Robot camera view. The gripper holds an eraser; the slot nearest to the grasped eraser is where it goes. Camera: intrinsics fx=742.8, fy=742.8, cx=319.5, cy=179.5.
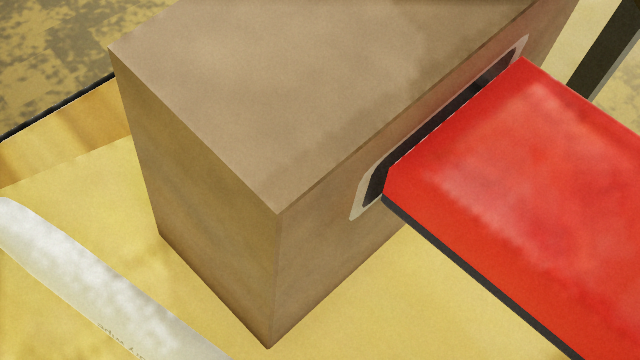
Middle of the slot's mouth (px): [439, 127]
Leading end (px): [449, 126]
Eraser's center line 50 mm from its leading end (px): [600, 239]
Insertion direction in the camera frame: [-0.70, -0.66, 0.28]
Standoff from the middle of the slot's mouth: 1.4 mm
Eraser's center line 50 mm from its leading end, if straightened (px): [591, 248]
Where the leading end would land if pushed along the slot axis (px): [446, 123]

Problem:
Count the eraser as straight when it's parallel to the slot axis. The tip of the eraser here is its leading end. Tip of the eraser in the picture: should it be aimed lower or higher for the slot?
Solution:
higher

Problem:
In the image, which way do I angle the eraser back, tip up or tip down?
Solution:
Tip up

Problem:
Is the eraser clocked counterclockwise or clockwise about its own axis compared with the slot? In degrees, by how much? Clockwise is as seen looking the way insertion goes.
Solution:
Clockwise, 3°

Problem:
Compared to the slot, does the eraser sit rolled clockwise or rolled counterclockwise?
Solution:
Clockwise

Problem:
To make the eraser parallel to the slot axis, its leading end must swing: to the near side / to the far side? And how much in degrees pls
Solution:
Near side, 3°

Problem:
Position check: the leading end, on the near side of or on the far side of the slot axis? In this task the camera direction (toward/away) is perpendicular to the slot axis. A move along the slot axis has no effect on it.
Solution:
Far side

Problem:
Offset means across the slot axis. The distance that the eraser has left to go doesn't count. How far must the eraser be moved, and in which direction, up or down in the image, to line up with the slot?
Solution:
2.0 mm down
